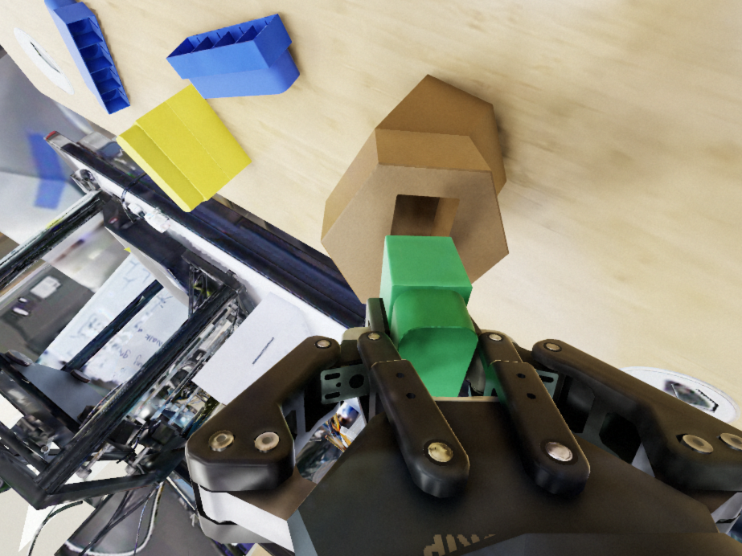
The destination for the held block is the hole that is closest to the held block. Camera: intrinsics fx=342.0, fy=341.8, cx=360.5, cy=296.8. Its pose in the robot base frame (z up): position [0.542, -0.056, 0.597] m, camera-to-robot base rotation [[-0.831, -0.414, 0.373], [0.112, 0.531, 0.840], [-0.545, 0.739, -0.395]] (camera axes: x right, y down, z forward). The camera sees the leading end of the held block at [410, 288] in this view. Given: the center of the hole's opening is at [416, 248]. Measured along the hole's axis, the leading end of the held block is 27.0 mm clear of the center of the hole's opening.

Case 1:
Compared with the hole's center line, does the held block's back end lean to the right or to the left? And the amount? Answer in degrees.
right, 1 degree
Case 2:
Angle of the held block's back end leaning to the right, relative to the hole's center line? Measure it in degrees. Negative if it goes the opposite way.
1
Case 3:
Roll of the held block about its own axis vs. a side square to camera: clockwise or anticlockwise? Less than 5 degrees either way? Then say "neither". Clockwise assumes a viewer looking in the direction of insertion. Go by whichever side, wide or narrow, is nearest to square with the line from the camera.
clockwise
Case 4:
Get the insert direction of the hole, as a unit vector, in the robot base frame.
[0.56, 0.23, -0.79]
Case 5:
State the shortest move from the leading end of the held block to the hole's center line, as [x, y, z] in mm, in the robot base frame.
[-4.8, -5.3, -5.0]
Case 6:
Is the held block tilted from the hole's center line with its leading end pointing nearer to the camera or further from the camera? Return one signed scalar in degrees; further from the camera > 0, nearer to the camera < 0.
4
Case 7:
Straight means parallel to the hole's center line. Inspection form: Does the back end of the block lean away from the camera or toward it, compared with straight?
The back end leans 4° toward the camera.
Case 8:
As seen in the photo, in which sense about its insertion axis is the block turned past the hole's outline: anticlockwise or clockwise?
anticlockwise
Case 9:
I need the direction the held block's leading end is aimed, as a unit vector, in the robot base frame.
[0.56, 0.30, -0.77]
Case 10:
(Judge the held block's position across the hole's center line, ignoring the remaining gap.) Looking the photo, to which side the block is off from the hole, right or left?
Left
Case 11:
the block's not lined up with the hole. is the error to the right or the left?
to the left
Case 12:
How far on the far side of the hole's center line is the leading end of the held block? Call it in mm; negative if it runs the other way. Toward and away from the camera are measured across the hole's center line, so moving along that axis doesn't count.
4.5
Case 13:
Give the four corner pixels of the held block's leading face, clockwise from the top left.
[385, 234], [452, 236], [429, 331], [376, 330]
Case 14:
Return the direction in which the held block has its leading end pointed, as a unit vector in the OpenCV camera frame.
[-0.01, -0.64, 0.77]
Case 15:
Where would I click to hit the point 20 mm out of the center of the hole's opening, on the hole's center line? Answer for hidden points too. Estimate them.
[421, 271]
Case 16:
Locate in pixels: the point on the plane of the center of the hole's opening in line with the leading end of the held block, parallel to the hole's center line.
[404, 257]
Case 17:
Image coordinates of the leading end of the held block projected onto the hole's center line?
[423, 279]
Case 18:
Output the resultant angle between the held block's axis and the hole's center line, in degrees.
4 degrees
